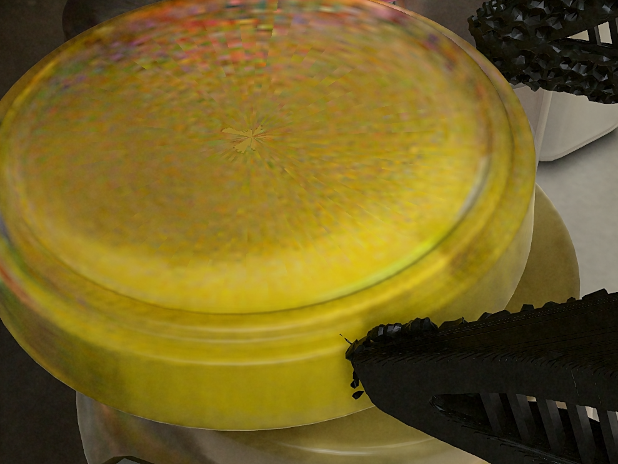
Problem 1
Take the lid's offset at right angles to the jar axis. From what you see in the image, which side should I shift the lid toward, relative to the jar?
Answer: The right
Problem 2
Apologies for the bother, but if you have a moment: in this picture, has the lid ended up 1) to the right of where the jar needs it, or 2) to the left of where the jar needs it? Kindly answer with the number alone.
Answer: 2
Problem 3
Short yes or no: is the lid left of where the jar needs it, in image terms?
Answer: Yes
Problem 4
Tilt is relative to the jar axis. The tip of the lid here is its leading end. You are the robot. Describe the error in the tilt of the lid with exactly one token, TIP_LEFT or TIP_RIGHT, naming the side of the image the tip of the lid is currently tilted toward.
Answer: TIP_RIGHT
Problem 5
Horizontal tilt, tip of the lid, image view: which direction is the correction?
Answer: Left
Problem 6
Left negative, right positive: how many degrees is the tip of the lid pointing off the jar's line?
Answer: 3.3°
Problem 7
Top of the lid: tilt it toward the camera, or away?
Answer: Toward
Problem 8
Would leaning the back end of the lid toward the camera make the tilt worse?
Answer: No
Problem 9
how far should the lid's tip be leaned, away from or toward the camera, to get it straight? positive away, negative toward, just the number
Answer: +1.9°
